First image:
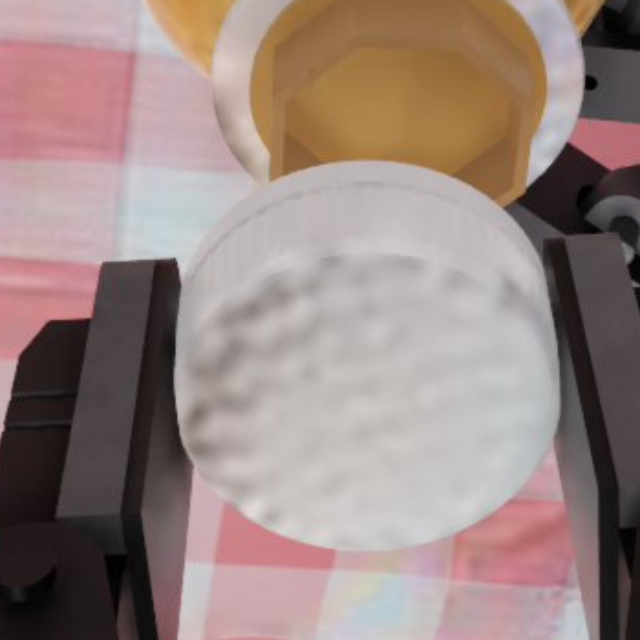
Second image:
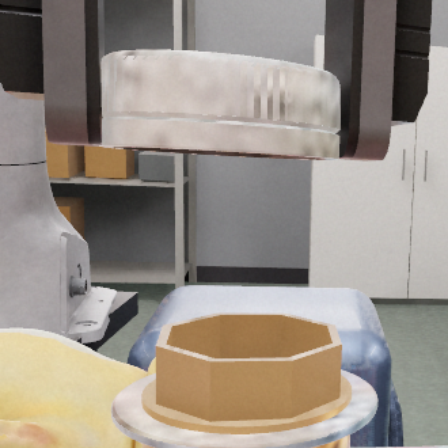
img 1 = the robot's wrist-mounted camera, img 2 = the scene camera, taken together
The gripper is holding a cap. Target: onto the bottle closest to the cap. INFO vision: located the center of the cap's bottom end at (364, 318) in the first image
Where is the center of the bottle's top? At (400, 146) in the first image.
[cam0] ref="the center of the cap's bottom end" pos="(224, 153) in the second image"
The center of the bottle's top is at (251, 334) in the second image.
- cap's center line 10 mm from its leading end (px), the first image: (367, 383)
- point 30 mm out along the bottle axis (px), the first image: (410, 335)
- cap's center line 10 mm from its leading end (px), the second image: (224, 89)
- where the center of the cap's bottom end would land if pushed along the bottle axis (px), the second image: (223, 332)
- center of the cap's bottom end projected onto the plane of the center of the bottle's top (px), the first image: (360, 134)
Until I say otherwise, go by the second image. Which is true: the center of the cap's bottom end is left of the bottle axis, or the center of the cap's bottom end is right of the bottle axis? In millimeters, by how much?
left, 4.4 mm
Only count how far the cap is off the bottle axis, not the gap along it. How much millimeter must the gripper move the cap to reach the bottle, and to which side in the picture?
4.4 mm to the right
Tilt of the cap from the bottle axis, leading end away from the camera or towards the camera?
towards
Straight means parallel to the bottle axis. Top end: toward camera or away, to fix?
toward
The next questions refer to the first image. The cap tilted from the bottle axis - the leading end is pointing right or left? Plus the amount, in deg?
left, 1°
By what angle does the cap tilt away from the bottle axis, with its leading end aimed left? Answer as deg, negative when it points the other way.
1
